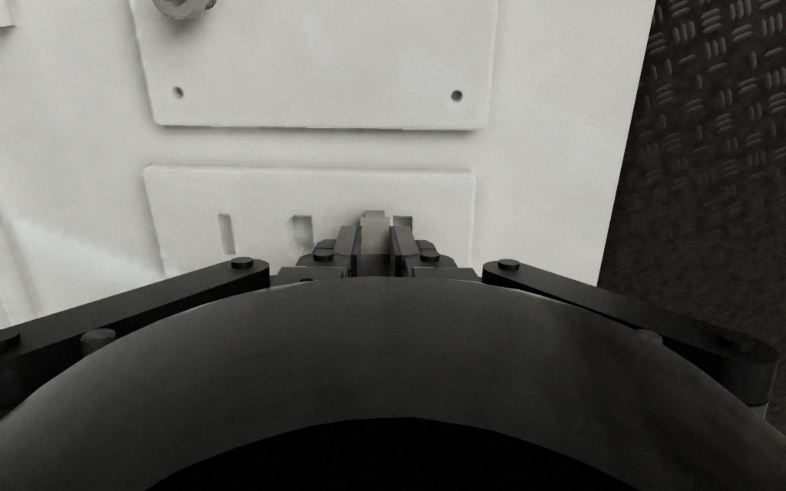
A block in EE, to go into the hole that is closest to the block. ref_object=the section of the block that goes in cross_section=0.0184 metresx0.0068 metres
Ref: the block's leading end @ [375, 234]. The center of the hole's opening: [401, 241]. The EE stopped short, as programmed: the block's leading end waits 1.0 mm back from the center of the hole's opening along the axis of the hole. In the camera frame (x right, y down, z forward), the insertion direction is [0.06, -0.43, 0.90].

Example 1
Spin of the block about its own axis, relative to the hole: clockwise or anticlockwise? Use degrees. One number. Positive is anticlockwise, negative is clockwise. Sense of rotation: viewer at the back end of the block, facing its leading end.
-1
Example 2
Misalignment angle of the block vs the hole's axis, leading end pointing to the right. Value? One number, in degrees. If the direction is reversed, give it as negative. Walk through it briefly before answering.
Leading end at [375, 234]
20 mm back along its center line: [375, 259]
If it were straight, that would be at [369, 260]
The difference has a component of 6.0 px to the right
At about 3.11 px/mm, that's 6.0 / 3.11 = 1.9 mm
Its back end leans asin(1.9 / 20) = 5° that way, so its leading end points to the left
Final answer: -5
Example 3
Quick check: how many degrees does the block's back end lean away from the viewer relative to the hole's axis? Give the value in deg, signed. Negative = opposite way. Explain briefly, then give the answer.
Leading end at [375, 234]
20 mm back along its center line: [375, 259]
If it were straight, that would be at [369, 260]
The difference has a component of 1.3 px toward the viewer
At about 2.74 px/mm, that's 1.3 / 2.74 = 0.5 mm
Its back end leans asin(0.5 / 20) = 1° that way, so its leading end points away from the viewer
Final answer: -1
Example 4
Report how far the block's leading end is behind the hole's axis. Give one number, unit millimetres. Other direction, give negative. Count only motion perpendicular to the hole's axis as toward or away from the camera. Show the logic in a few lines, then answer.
Leading end at [375, 234], hole at [401, 241]
Gap along the axis ≈ 1.0 mm
Pushed straight in, it lands at [375, 233]
Its miss has a component of 3.7 px toward the viewer
Scale that way ≈ 2.51 px/mm
Offset = 3.7 / 2.51 = 1.5 mm
Final answer: -1.5
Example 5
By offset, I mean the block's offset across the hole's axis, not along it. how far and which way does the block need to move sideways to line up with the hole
9.8 mm right
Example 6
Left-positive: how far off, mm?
9.8 mm
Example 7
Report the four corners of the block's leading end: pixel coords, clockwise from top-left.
[365, 210], [384, 210], [384, 257], [365, 257]
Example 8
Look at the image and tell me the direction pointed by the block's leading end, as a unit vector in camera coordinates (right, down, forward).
[-0.04, -0.43, 0.90]
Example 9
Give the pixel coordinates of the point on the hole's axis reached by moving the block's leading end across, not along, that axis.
[401, 242]
